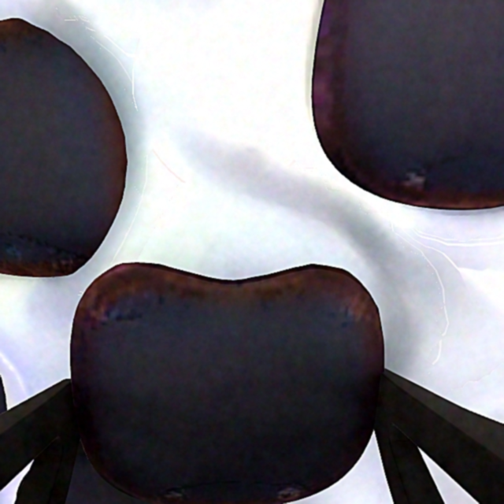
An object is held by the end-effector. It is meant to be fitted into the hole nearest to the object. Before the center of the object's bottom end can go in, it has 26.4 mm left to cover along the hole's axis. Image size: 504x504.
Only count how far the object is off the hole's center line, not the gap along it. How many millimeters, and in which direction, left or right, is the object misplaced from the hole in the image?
12.4 mm, left
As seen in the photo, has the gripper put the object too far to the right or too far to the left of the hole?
It has put it too far to the left.
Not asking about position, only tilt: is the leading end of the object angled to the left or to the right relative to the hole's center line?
left
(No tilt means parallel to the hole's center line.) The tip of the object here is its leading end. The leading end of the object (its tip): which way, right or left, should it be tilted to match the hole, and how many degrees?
Right, 10.9°
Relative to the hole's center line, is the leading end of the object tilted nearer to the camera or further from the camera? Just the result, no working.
nearer
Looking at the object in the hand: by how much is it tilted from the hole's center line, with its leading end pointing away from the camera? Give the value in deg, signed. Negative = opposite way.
-2.8
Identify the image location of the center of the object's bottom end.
(226, 389)
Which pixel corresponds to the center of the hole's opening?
(283, 342)
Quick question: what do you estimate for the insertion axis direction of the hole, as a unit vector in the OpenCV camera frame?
[0.13, -0.32, 0.94]
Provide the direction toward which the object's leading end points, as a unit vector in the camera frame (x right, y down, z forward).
[-0.05, -0.40, 0.92]
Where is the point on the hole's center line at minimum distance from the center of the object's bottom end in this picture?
(275, 394)
